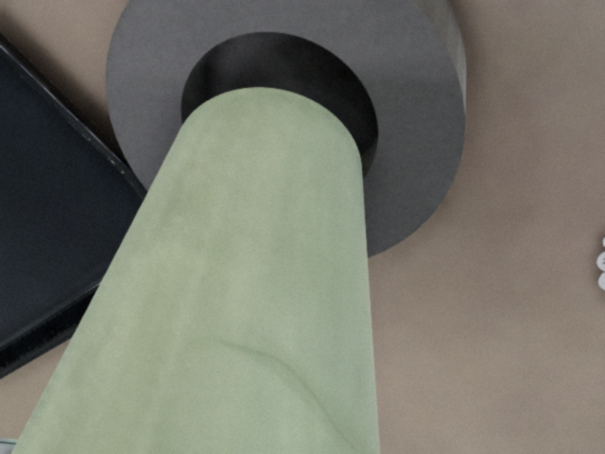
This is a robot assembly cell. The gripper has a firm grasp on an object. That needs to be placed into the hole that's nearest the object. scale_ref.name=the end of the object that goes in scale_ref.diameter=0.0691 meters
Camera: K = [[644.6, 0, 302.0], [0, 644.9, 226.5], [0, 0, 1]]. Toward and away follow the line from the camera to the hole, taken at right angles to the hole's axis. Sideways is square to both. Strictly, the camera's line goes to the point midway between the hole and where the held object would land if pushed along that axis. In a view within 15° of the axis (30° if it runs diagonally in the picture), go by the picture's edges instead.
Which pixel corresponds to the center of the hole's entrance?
(277, 130)

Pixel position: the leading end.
(268, 163)

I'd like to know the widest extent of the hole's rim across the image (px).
204 px

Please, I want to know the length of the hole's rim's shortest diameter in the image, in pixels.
172 px

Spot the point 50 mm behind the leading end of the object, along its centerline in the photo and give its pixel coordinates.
(247, 267)

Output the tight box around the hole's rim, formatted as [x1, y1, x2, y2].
[181, 32, 377, 212]

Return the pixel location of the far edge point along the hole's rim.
(244, 200)

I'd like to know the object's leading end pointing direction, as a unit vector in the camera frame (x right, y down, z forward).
[0.09, -0.70, 0.71]

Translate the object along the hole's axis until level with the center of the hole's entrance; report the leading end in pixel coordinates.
(273, 153)

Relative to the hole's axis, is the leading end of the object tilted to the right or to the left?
Left

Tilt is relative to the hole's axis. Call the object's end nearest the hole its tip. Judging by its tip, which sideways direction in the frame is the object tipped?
Left

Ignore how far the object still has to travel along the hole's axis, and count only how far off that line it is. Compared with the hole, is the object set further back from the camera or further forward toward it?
Further back

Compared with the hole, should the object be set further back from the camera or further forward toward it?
Further forward

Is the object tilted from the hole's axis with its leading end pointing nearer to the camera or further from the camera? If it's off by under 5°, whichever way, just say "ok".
ok

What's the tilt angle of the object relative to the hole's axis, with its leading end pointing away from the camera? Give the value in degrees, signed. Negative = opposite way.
-4

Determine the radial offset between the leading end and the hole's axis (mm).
10.1 mm
